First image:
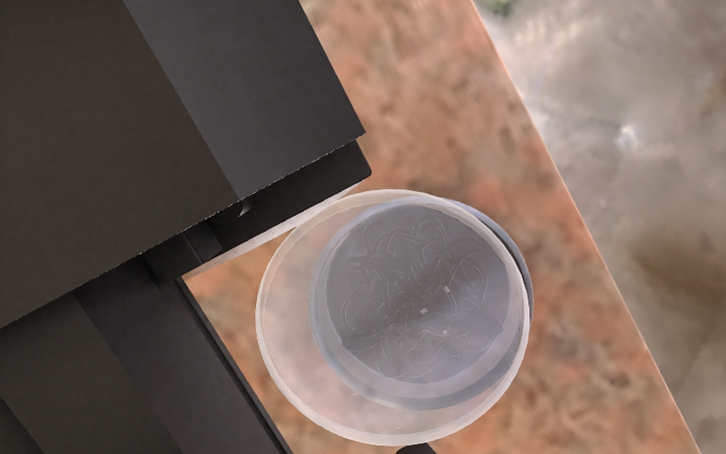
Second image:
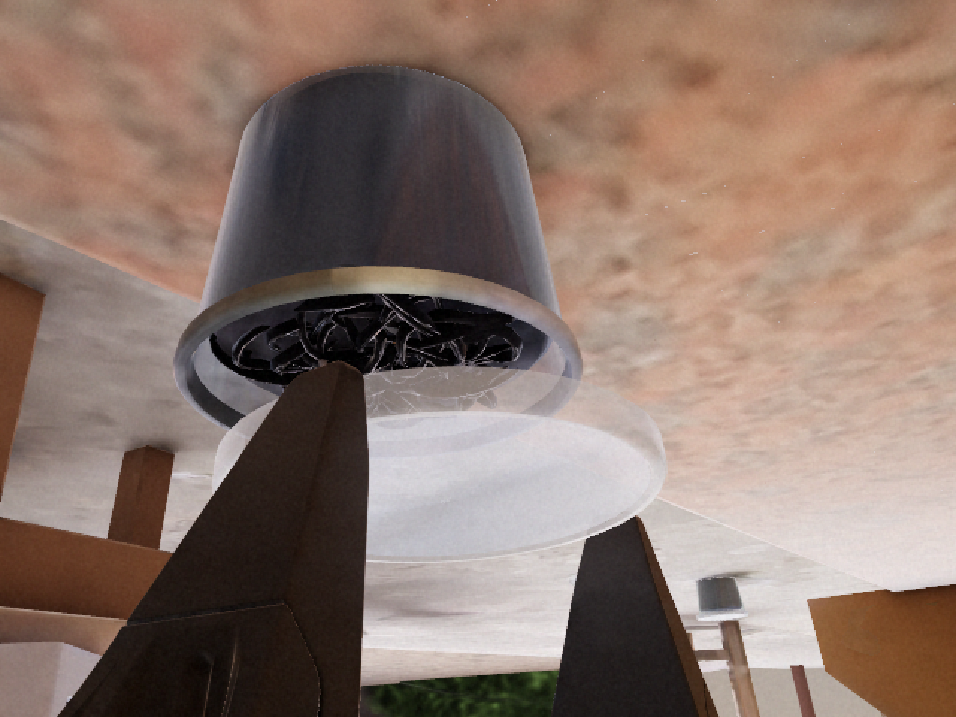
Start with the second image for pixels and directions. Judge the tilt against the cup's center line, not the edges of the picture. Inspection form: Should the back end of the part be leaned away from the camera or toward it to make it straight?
The back end should be leaned 3° away from the camera.
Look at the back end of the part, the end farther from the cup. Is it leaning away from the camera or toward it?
Toward it
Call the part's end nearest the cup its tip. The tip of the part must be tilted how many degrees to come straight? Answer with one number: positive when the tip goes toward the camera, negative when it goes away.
+3°
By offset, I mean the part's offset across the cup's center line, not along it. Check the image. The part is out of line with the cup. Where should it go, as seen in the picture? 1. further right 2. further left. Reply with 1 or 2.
2
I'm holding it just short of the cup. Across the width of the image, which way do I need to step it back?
To the left.
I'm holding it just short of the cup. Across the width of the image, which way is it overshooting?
To the right.
